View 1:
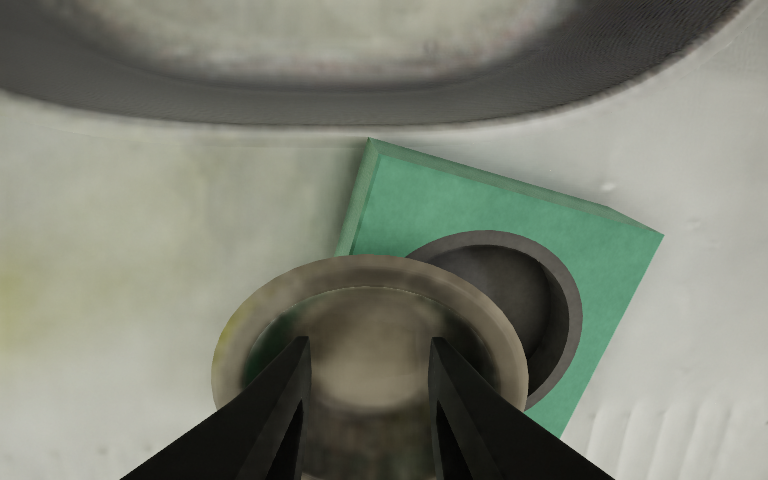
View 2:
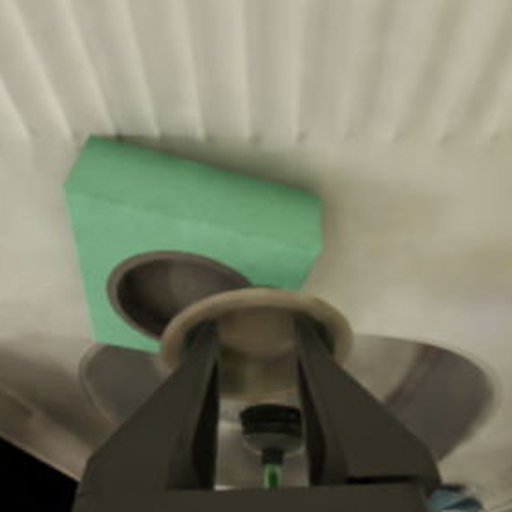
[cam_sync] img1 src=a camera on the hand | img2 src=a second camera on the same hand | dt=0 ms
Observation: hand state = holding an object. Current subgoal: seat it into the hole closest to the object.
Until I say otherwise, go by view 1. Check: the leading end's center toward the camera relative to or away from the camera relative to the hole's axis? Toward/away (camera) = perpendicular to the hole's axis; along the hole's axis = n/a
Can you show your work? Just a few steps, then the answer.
View 1: leading end at (371, 349), hole at (471, 339)
View 2: leading end at (255, 320), hole at (187, 308)
Let g be the gap along the axis, d the offset away from view 1's camera, and s the offset to the right in view 1
s ≈ -25.4 mm
In view 1 it looks -9.3 mm out along the axis: 0.6 g + 0.79 d + 0.13 s = -9.3
In view 2 it looks -1.4 mm out along the axis: 0.81 g - 0.47 d + 0.36 s = -1.4
Solving: g = 3.6 mm, d = -10.3 mm
Final answer: Toward
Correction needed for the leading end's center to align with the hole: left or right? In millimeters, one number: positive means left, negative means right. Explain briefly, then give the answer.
Leading end at (371, 349), hole at (471, 339)
Gap along the axis ≈ 3.6 mm
Pushed straight in, it lands at (370, 341)
Its miss has a component of 95.8 px left
Scale that way ≈ 3.78 px/mm
Offset = 95.8 / 3.78 = 25.3 mm
Final answer: -25.3
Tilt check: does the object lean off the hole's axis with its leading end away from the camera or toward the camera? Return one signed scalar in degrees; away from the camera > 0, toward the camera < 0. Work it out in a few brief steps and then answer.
Leading end at (371, 349)
10 mm back along its center line: (370, 375)
If it were straight, that would be at (376, 373)
The difference has a component of 0.7 px away from the camera
At about 3.57 px/mm, that's 0.7 / 3.57 = 0.2 mm
Its back end leans asin(0.2 / 10) = 1° that way, so its leading end points toward the camera
Final answer: -1
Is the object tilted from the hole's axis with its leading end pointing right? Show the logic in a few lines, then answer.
Leading end at (371, 349)
10 mm back along its center line: (370, 375)
If it were straight, that would be at (376, 373)
The difference has a component of 5.8 px left
At about 4.27 px/mm, that's 5.8 / 4.27 = 1.4 mm
Its back end leans asin(1.4 / 10) = 8° that way, so its leading end points right
Final answer: Yes
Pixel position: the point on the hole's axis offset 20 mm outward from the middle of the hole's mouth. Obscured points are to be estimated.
(497, 387)
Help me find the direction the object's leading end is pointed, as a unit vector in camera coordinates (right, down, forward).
[0.00, -0.41, 0.91]
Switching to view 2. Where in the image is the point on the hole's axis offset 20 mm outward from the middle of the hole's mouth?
(178, 351)
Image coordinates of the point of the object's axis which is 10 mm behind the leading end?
(256, 340)
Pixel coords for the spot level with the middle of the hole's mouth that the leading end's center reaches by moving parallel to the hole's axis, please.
(256, 312)
